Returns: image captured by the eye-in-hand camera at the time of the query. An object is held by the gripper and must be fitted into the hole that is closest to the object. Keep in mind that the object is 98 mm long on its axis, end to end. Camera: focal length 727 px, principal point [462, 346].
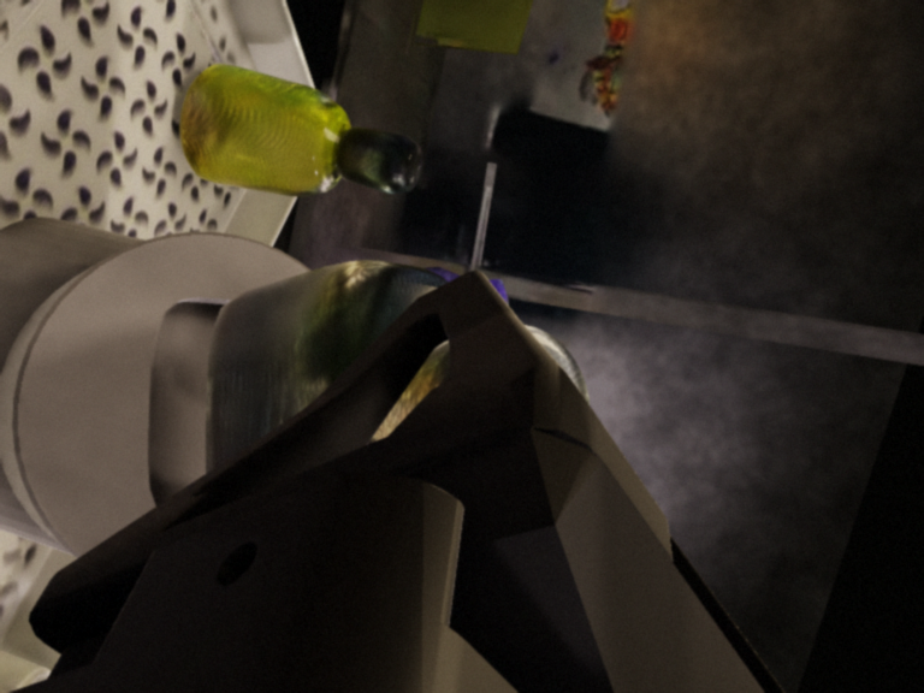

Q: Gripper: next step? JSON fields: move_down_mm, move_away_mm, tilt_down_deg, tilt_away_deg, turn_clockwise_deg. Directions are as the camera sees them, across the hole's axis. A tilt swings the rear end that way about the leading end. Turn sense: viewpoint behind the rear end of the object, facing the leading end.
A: {"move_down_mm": 0.6, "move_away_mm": -6.2, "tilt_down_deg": 0, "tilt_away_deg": -1, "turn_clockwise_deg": 0}
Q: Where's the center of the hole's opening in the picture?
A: [222, 410]
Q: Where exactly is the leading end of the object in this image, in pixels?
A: [270, 410]
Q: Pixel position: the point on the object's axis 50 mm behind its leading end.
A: [369, 412]
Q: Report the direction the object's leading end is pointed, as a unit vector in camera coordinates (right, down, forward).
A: [-0.63, 0.06, 0.77]
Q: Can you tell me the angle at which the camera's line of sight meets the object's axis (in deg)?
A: 24.6 degrees
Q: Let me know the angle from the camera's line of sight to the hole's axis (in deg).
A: 20.6 degrees
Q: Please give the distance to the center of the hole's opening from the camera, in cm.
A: 21.9 cm
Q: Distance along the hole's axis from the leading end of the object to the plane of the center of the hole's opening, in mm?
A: 18.2 mm
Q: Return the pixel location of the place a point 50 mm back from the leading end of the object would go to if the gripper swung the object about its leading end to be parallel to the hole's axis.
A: [367, 413]
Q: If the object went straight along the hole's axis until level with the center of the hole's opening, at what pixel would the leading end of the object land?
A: [244, 409]
